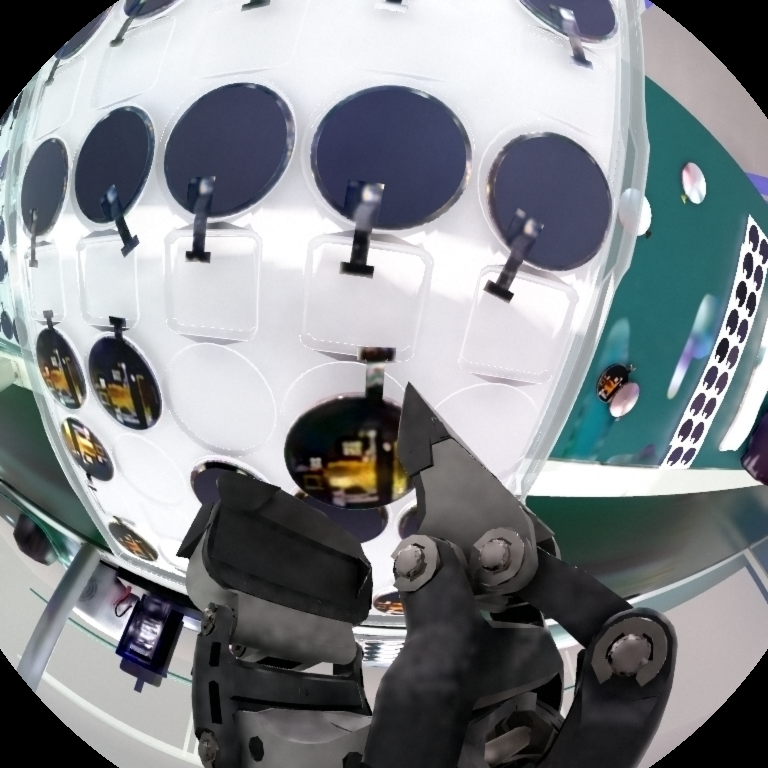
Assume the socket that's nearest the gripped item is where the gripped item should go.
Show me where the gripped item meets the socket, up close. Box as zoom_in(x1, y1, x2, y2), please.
zoom_in(240, 270, 570, 600)
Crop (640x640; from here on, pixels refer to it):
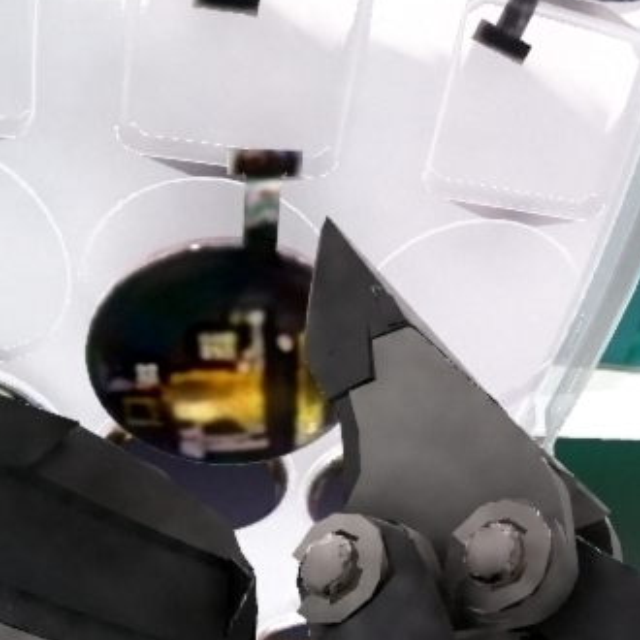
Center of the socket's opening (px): (207, 303)
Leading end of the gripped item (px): (227, 359)
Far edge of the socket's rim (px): (196, 398)
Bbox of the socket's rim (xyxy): [79, 181, 340, 399]
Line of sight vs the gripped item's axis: 39 degrees
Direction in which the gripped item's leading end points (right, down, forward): [-0.07, -0.44, 0.89]
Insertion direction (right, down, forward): [0.00, -0.46, 0.89]
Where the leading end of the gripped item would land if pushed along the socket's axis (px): (233, 303)

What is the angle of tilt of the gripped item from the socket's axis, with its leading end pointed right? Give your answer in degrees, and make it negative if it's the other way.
-4

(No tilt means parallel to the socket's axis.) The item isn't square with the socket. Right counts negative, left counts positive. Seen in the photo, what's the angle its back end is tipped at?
-4°
